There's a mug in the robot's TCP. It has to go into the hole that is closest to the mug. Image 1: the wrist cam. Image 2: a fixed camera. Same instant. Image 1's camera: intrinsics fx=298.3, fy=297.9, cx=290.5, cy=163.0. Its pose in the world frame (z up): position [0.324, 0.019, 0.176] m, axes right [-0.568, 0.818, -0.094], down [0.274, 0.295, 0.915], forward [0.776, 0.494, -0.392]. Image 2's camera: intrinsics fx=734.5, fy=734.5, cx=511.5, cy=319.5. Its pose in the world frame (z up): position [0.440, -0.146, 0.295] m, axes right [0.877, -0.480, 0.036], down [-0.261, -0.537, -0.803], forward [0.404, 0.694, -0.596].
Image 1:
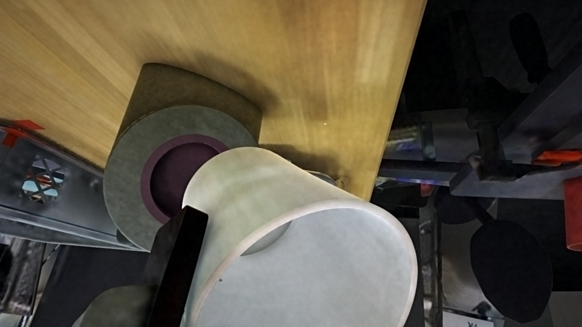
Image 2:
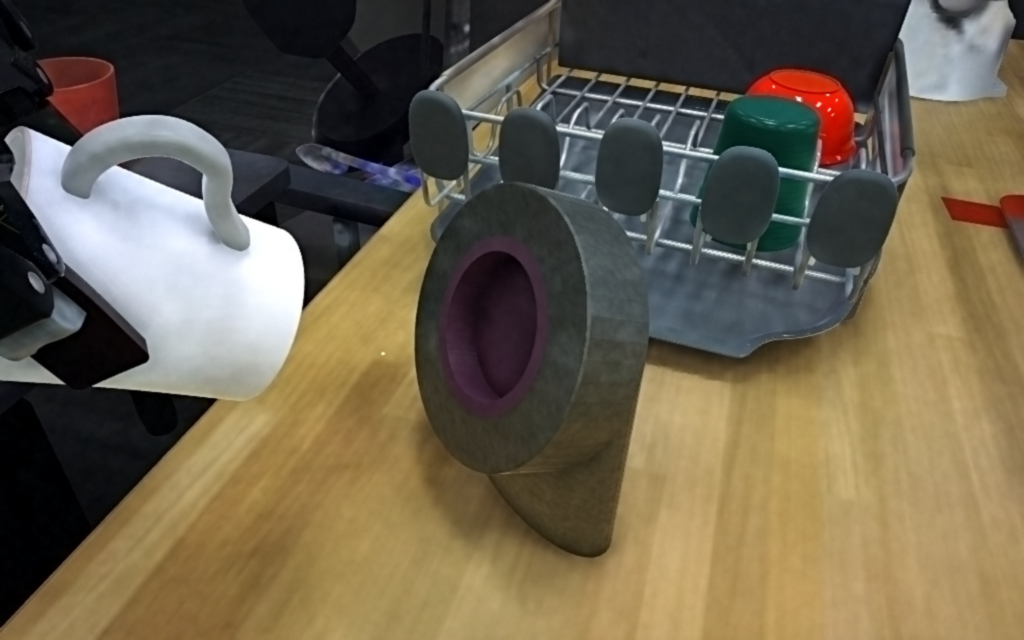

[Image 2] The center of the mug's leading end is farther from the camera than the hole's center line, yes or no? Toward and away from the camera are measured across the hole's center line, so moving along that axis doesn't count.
yes
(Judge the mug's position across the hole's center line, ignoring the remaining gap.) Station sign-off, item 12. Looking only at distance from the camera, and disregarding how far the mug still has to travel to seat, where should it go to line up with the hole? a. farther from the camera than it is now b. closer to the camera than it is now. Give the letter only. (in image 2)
b
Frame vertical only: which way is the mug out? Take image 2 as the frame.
Toward the bottom
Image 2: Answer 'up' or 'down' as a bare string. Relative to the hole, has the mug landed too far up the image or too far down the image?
down
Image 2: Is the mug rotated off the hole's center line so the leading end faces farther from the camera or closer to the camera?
farther
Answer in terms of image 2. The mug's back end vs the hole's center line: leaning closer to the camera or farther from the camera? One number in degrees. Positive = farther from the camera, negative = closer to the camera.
-7
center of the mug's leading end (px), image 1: (245, 204)
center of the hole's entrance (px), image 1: (195, 183)
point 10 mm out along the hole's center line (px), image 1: (197, 185)
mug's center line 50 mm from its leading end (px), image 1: (277, 255)
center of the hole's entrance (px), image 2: (488, 325)
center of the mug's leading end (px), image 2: (257, 313)
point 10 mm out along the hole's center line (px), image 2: (469, 323)
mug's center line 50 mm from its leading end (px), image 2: (109, 280)
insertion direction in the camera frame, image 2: [0.79, 0.09, 0.61]
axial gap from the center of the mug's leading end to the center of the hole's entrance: 96.9 mm
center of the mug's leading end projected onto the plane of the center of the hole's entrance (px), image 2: (476, 334)
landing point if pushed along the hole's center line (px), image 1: (203, 175)
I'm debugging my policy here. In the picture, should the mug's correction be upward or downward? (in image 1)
Downward
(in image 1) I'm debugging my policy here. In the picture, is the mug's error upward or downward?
Upward
